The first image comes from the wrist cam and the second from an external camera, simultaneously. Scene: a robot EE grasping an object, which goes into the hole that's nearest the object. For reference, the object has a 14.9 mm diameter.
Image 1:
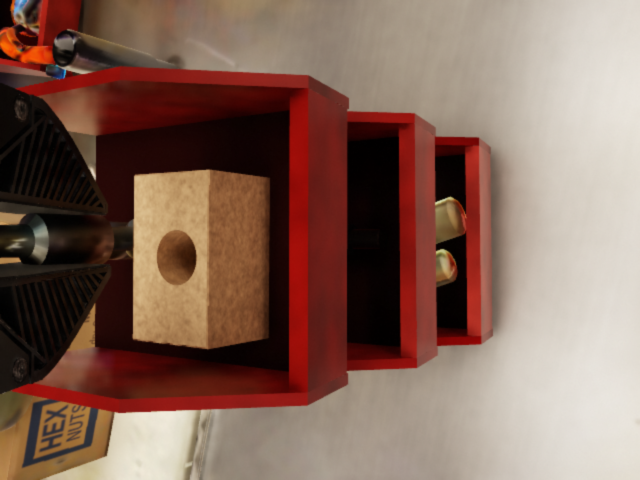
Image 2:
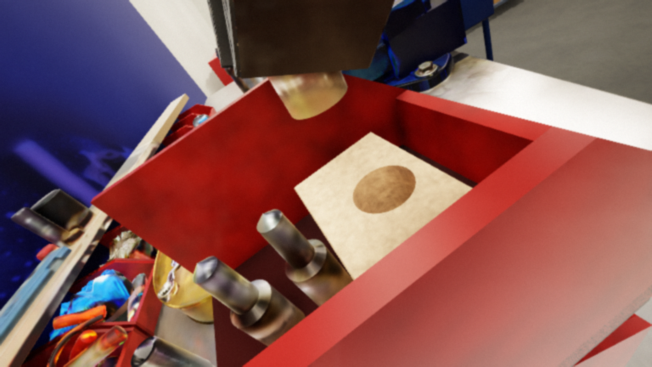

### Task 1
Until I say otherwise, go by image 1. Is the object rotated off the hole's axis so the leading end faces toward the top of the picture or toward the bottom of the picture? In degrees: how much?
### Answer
Up, 1 degree
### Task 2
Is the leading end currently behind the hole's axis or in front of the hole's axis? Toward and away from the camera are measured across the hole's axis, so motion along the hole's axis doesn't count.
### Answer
Behind
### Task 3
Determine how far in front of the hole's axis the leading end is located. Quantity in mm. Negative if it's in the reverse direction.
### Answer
-3
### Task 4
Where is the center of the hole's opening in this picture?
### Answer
(176, 257)
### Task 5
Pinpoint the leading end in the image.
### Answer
(97, 239)
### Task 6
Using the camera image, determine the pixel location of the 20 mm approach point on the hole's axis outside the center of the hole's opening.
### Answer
(128, 258)
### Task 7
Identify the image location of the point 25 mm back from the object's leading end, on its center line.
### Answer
(20, 240)
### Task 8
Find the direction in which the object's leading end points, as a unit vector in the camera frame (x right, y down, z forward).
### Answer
[0.54, -0.01, 0.84]
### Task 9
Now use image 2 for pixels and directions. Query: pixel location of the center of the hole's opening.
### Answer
(382, 188)
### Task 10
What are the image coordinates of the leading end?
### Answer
(318, 99)
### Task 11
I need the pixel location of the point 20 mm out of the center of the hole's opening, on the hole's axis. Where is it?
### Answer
(354, 132)
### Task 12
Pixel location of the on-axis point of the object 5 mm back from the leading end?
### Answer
(308, 80)
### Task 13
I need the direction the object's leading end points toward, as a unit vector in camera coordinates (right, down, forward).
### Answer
[0.44, 0.68, 0.59]
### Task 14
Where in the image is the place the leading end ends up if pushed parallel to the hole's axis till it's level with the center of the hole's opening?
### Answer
(365, 184)
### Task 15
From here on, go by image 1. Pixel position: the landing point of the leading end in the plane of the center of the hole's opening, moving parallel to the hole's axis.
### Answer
(170, 240)
